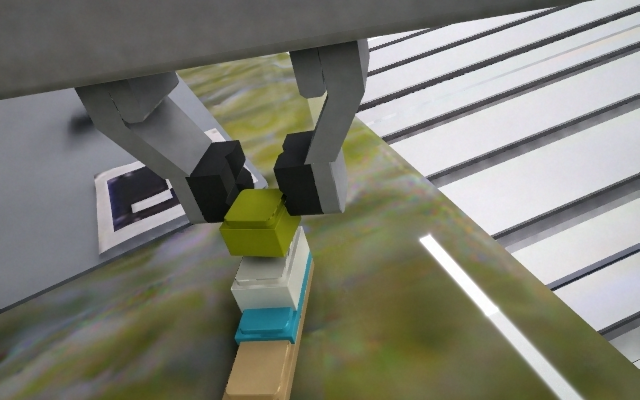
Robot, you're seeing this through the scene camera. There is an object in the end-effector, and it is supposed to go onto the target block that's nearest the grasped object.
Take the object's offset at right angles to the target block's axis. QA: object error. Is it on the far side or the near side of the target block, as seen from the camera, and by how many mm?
Far side, 1.8 mm

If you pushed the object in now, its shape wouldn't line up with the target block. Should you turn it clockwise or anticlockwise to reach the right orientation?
Turn it anticlockwise.

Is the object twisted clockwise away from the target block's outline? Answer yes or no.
Yes

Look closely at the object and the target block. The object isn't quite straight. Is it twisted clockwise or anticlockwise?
clockwise

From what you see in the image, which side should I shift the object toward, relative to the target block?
The left

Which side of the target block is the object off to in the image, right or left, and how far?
Right, 1.6 mm

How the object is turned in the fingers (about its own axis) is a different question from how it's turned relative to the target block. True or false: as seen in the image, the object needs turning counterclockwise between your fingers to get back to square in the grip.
True
